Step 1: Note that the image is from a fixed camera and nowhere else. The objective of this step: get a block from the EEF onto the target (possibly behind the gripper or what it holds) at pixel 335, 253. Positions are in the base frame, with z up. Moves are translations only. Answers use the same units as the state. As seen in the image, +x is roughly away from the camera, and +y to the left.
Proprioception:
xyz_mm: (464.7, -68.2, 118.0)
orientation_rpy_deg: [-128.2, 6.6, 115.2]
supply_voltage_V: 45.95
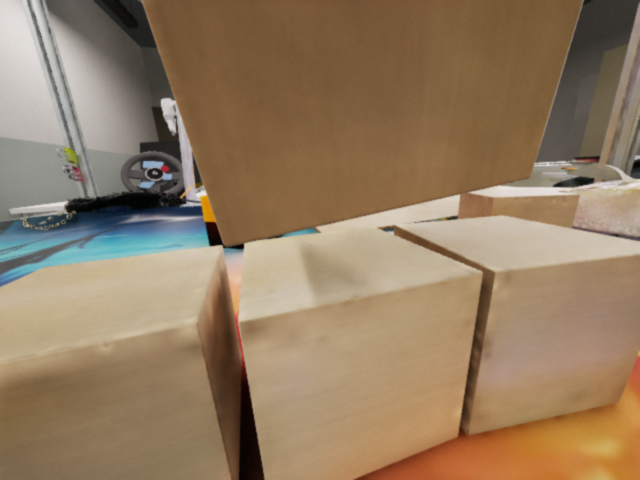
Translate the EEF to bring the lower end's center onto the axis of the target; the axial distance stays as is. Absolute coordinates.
(472.3, -65.3, 118.0)
